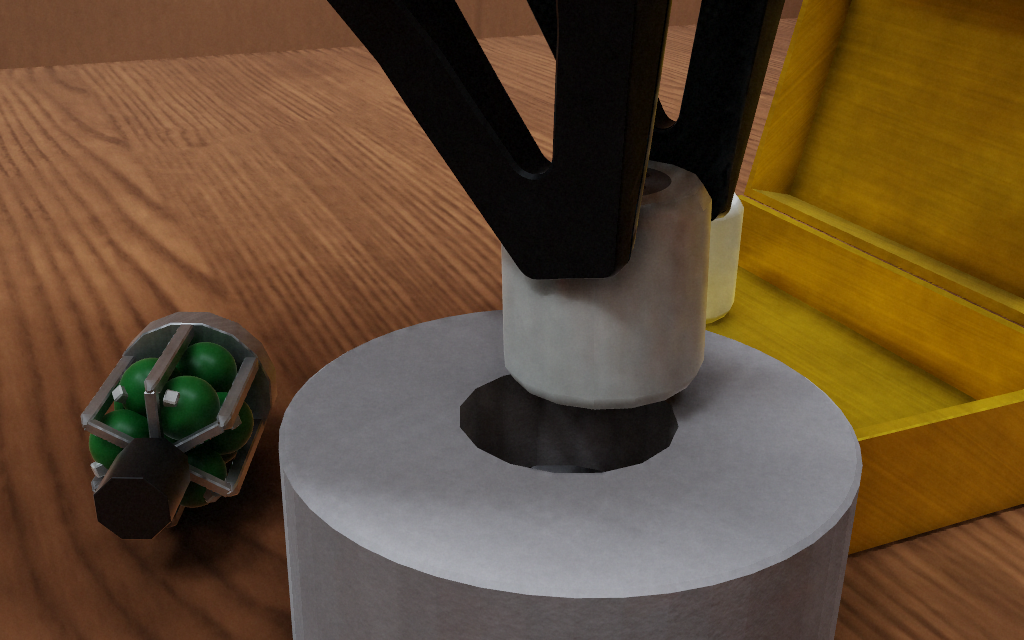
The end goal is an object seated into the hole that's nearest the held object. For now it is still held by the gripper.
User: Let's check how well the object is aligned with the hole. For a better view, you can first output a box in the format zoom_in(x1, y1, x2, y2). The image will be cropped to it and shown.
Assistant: zoom_in(350, 100, 810, 560)
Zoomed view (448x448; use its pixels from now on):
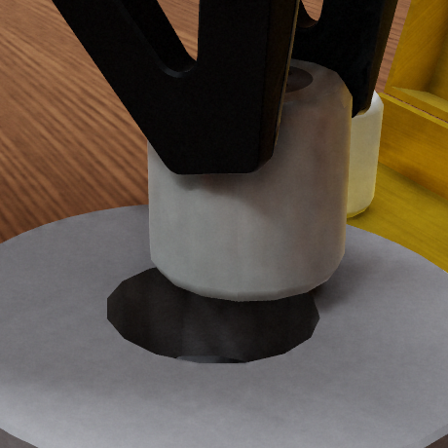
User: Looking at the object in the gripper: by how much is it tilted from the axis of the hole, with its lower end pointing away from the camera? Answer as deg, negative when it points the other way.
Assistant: -1
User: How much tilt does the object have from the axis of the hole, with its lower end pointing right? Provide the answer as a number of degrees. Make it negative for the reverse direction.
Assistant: 2
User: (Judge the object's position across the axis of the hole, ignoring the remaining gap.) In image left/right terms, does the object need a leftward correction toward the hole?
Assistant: Yes
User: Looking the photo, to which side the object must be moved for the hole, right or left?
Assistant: Left
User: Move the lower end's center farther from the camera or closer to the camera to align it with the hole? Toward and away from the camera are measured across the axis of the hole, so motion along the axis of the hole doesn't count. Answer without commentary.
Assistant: closer
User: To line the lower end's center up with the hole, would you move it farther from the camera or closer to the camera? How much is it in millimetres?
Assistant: closer, 9.1 mm
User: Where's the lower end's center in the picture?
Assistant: (245, 262)
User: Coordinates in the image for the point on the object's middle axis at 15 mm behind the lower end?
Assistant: (246, 173)
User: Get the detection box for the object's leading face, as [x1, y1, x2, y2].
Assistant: [154, 226, 337, 304]
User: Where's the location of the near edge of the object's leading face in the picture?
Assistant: (244, 305)
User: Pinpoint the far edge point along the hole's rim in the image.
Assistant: (215, 261)
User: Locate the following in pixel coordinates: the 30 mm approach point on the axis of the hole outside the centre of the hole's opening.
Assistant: (220, 119)
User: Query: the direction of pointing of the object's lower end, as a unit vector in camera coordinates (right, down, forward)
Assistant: [0.02, 0.92, 0.38]
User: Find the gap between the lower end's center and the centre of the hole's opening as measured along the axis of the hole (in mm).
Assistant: 3.5 mm
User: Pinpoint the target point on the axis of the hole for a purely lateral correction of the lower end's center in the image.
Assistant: (213, 287)
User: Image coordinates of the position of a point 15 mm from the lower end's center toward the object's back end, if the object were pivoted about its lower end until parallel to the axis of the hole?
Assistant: (250, 174)
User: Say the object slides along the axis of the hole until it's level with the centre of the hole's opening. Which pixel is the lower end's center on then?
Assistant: (244, 282)
